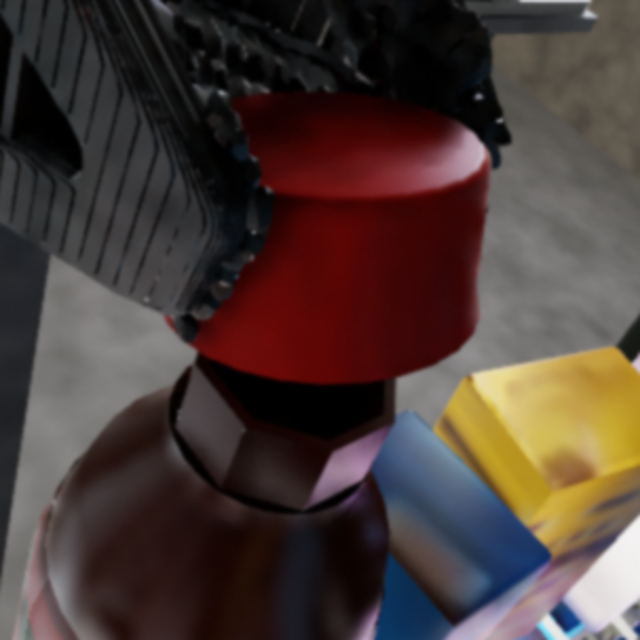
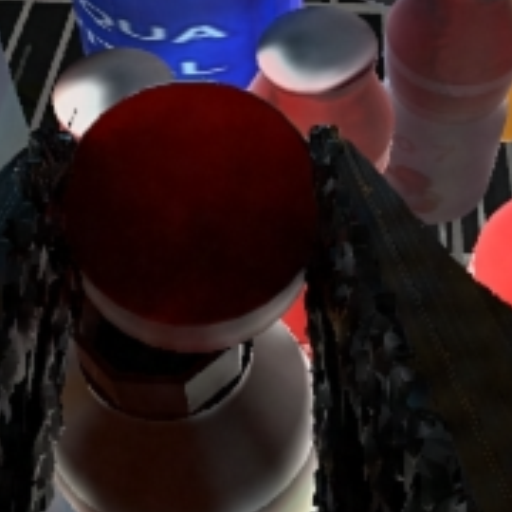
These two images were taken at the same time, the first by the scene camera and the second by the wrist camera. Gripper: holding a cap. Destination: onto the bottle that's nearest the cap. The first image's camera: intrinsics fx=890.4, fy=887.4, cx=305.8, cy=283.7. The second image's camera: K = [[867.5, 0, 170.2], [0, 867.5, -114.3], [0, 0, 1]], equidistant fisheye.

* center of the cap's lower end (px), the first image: (319, 292)
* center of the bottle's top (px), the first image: (302, 364)
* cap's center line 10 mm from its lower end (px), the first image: (325, 197)
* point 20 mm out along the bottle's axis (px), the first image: (361, 230)
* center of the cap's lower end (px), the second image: (194, 231)
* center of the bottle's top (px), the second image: (155, 307)
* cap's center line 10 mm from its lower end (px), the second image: (192, 210)
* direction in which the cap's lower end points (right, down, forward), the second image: [0.04, 0.61, 0.79]
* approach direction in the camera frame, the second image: [0.09, 0.82, 0.56]
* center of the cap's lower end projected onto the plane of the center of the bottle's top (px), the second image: (202, 291)
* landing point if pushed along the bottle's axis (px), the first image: (275, 398)
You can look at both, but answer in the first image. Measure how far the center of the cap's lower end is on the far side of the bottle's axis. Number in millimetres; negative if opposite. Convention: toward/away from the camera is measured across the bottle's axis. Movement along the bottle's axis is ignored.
-7
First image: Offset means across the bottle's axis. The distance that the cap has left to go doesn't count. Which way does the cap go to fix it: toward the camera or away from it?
Away from the camera, 7 mm.
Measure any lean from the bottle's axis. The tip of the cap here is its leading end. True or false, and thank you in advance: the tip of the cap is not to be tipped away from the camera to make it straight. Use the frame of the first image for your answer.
False
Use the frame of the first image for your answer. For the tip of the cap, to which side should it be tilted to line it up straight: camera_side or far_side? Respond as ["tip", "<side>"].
["tip", "far_side"]
